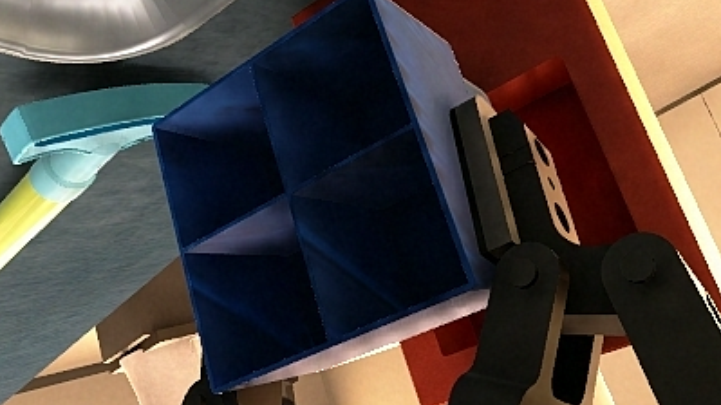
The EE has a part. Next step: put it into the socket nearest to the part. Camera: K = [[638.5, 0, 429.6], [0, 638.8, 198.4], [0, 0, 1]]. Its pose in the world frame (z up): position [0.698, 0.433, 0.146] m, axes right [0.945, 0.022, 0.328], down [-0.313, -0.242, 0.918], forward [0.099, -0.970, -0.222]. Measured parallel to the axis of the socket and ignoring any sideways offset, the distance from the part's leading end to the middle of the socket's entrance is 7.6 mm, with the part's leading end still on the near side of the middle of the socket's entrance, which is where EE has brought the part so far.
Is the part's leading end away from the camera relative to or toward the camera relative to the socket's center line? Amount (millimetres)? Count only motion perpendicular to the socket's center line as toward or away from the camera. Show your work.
Leading end at [424, 216], socket at [499, 210]
Gap along the axis ≈ 7.6 mm
Pushed straight in, it lands at [436, 217]
Its miss has a component of 62.5 px away from the camera
Scale that way ≈ 3.18 px/mm
Offset = 62.5 / 3.18 = 19.7 mm
So: away, 19.7 mm
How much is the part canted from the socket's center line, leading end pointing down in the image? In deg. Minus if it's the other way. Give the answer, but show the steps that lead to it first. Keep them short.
Leading end at [424, 216]
50 mm back along its center line: [316, 198]
If it were straight, that would be at [313, 211]
The difference has a component of 13.2 px up in the image
At about 4.68 px/mm, that's 13.2 / 4.68 = 2.8 mm
Its tail end leans asin(2.8 / 50) = 3° that way, so its leading end points down in the image
So: 3
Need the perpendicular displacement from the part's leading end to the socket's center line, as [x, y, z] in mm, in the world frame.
[16.2, 9.8, 5.9]
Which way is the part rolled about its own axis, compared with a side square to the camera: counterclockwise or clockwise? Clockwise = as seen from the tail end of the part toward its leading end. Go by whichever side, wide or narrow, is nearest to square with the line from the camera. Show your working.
Across its leading end, its midline runs from [392, 123] to [459, 318]
Square to the camera, that would run from [441, 112] to [406, 321]
So it's rolled about 32° counterclockwise
So: counterclockwise
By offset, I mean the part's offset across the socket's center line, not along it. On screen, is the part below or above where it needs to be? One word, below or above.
below
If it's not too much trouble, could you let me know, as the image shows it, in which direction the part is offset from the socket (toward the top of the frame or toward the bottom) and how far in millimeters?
Toward the bottom of the frame, 2.9 mm
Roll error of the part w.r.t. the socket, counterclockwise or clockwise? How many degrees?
0°
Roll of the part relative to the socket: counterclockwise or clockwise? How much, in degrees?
0°
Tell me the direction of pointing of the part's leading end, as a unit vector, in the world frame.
[0.49, -0.87, 0.05]
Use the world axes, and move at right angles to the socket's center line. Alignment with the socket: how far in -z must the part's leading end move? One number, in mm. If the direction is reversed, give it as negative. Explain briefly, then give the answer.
Move down in the image ≈ -2.9 mm, along [-0.37, -0.22, 0.90]
Move away from the camera ≈ -19.6 mm, along [-0.77, -0.46, -0.43]
z: -2.9 × 0.9 + -19.6 × -0.43 = 5.8 mm
So: -5.8
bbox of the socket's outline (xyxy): [372, 53, 659, 357]
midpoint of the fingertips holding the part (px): [360, 189]
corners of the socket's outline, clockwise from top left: [372, 155], [560, 53], [659, 279], [443, 357]
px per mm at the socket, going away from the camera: 3.3
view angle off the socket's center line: 22°
